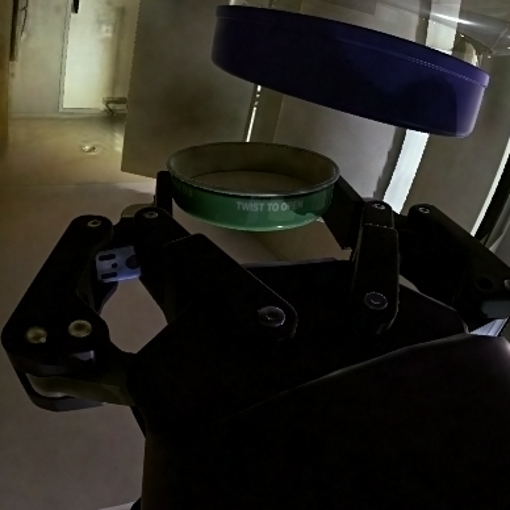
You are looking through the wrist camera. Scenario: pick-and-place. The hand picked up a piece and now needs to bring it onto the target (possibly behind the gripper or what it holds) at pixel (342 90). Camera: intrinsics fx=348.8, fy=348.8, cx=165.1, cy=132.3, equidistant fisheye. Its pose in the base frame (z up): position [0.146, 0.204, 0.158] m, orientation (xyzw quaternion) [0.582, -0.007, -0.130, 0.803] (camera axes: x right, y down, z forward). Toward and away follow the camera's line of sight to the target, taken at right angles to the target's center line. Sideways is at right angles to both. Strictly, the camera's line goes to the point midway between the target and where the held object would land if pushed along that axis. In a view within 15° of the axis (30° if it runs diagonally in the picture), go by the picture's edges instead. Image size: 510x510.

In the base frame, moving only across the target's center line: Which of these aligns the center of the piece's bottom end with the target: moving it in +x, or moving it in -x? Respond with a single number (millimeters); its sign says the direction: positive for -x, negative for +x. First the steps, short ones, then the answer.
Move right ≈ 29.7 mm, along [0.98, 0.21, 0.00]
Move away from the camera ≈ 10.0 mm, along [0.21, -0.98, 0.00]
x: 29.7 × 0.98 + 10.0 × 0.21 = 31.2 mm
Answer: -31.2

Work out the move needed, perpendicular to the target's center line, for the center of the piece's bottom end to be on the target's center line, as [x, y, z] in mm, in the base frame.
[31.2, -3.6, 0.0]

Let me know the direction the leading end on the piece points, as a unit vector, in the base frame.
[-0.17, -0.10, -0.98]

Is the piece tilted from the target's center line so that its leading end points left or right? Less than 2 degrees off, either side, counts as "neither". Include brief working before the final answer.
Leading end at [253, 160]
10 mm back along its center line: [252, 182]
If it were straight, that would be at [248, 181]
The difference has a component of 4.2 px right
At about 2.26 px/mm, that's 4.2 / 2.26 = 1.9 mm
Its tail end leans asin(1.9 / 10) = 11° that way, so its leading end points left
Answer: left

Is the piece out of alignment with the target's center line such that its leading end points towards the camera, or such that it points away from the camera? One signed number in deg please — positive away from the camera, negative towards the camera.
3

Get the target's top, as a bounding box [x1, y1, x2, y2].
[213, 60, 467, 139]

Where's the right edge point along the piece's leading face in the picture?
[340, 168]

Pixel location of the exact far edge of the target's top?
[335, 78]

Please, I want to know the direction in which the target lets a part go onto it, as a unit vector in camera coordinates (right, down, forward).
[0.14, -0.94, -0.32]

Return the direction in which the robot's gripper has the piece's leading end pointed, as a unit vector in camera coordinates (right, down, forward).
[-0.01, -0.98, -0.20]

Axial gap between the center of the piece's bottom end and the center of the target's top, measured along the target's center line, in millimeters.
37.1 mm

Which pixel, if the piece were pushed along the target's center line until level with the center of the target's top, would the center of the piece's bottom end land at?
[272, 75]
